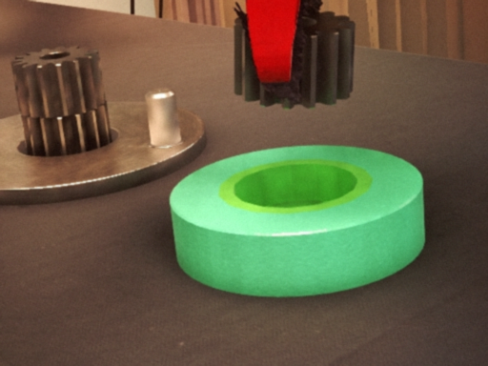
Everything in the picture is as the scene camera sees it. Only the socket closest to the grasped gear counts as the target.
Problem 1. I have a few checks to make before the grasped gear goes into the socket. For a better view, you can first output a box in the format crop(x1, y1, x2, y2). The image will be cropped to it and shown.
crop(200, 60, 410, 270)
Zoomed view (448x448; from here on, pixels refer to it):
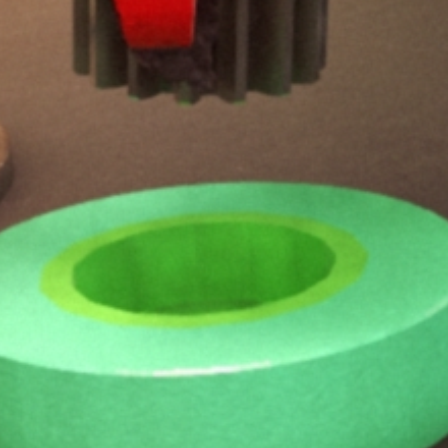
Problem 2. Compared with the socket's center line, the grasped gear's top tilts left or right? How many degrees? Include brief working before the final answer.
Bottom at [198, 66]
10 mm back along its center line: [199, 8]
If it were straight, that would be at [193, 7]
The difference has a component of 5.6 px right
At about 6.03 px/mm, that's 5.6 / 6.03 = 0.9 mm
Its top leans asin(0.9 / 10) = 5° that way, so its bottom points left
So: 5° right
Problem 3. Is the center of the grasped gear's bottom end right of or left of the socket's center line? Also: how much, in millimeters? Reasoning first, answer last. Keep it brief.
Bottom at [198, 66], socket at [202, 266]
Gap along the axis ≈ 35.7 mm
Pushed straight in, it lands at [214, 265]
Its miss has a component of 11.4 px right
Scale that way ≈ 5.78 px/mm
Offset = 11.4 / 5.78 = 2.0 mm
So: 2.0 mm right
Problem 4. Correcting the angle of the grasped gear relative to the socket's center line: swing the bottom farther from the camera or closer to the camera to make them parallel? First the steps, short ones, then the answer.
Bottom at [198, 66]
10 mm back along its center line: [199, 8]
If it were straight, that would be at [193, 7]
The difference has a component of 0.6 px closer to the camera
At about 1.41 px/mm, that's 0.6 / 1.41 = 0.4 mm
Its top leans asin(0.4 / 10) = 2° that way, so its bottom points farther from the camera
So: Closer
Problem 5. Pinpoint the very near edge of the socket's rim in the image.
[206, 314]
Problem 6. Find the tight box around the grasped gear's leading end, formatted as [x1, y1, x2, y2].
[72, 30, 324, 105]
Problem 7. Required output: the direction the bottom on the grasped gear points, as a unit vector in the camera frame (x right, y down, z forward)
[0.00, 0.93, 0.38]
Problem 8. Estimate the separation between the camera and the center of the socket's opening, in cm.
38.5 cm
